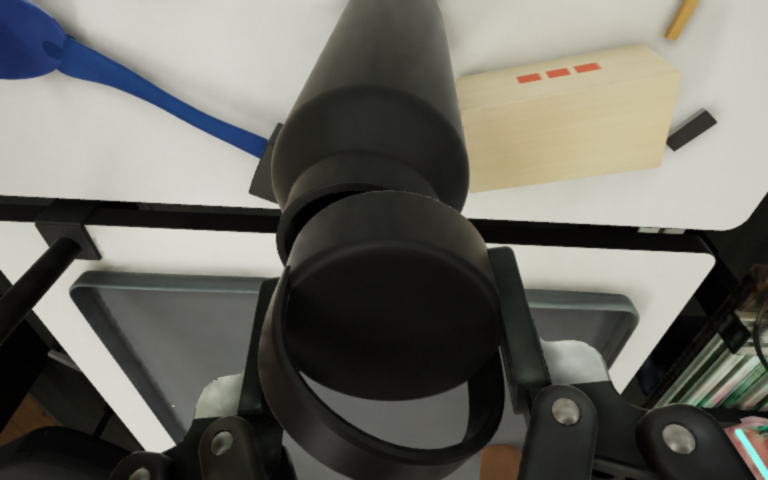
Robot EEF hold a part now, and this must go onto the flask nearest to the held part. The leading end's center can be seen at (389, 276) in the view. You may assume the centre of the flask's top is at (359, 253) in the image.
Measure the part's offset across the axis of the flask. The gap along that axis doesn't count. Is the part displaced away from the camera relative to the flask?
Yes
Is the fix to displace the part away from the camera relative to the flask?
No
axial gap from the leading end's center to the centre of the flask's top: 6.9 mm
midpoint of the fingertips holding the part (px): (388, 269)
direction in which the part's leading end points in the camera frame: [0.03, -0.60, 0.80]
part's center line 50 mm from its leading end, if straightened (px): (379, 445)
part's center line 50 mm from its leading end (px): (384, 436)
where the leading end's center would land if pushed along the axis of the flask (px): (390, 260)
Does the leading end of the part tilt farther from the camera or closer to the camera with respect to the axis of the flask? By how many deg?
farther, 4 degrees
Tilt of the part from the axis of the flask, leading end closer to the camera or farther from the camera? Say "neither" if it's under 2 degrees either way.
farther
